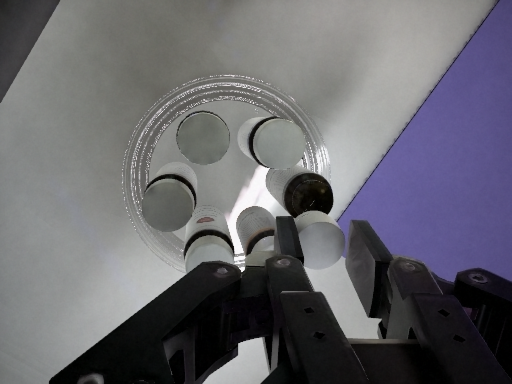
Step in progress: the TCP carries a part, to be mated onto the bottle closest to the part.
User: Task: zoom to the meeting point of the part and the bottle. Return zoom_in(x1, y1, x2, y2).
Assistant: zoom_in(220, 120, 390, 290)
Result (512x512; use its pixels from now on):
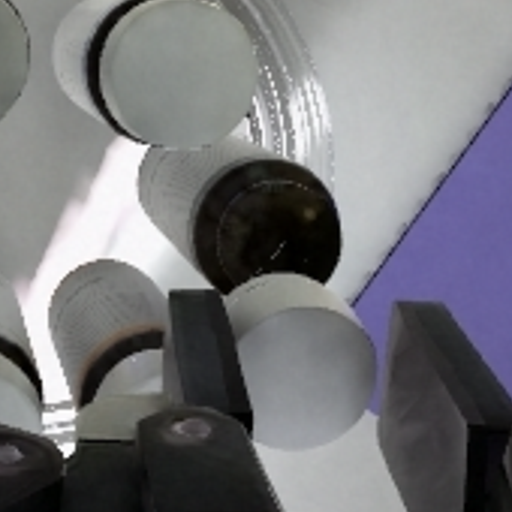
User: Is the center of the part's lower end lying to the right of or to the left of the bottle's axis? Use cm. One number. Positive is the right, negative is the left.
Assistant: -0.42
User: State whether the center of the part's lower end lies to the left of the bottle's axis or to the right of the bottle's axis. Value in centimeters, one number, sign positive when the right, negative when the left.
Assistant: -0.42
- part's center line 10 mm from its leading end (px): x=294, y=369
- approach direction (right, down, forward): [-0.13, -0.17, 0.98]
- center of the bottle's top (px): x=283, y=245
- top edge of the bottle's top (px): x=285, y=184
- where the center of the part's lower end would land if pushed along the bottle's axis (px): x=254, y=318
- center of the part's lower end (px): x=276, y=340
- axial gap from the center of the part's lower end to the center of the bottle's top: 1.25 cm
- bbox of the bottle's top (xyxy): [224, 185, 342, 304]
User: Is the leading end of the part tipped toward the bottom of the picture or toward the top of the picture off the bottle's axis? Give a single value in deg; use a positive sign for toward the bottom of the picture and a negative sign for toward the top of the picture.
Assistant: -8
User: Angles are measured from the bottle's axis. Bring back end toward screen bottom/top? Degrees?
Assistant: Toward screen top, 8°
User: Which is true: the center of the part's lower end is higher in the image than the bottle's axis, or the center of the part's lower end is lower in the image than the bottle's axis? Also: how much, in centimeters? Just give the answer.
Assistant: 1.13 cm lower
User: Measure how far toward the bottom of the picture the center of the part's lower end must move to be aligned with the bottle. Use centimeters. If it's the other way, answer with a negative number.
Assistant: -1.13
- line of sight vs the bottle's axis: 19 degrees
